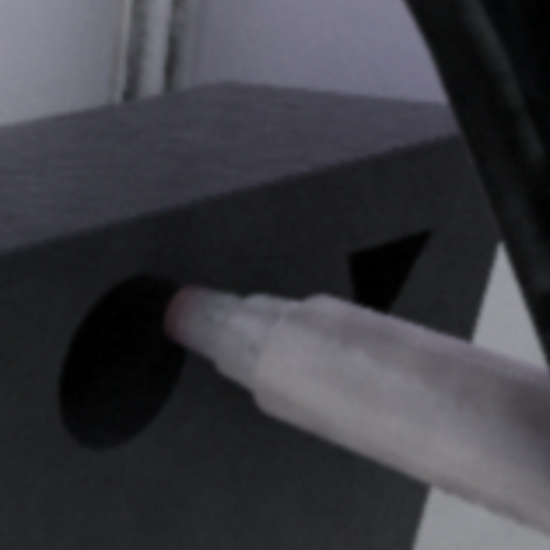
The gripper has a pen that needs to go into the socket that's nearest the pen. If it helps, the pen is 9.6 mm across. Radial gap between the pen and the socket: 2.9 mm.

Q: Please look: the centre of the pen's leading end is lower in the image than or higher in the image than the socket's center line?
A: Higher
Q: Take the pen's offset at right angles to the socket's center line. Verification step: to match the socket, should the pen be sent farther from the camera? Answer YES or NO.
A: NO
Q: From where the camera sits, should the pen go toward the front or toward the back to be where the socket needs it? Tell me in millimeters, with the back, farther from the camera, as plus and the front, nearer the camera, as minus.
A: -2.0 mm
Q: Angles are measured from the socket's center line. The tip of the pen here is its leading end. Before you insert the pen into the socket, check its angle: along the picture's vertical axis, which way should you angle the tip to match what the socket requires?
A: Down
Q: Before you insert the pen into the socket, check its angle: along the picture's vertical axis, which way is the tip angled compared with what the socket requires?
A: Up
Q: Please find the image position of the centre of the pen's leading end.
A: [174, 308]
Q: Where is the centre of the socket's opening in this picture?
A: [125, 364]
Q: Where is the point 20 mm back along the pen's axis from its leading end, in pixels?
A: [379, 387]
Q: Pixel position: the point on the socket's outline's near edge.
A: [68, 348]
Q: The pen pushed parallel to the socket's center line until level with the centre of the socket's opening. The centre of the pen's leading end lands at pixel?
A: [165, 306]
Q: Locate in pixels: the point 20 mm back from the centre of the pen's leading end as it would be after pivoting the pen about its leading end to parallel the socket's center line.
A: [388, 371]
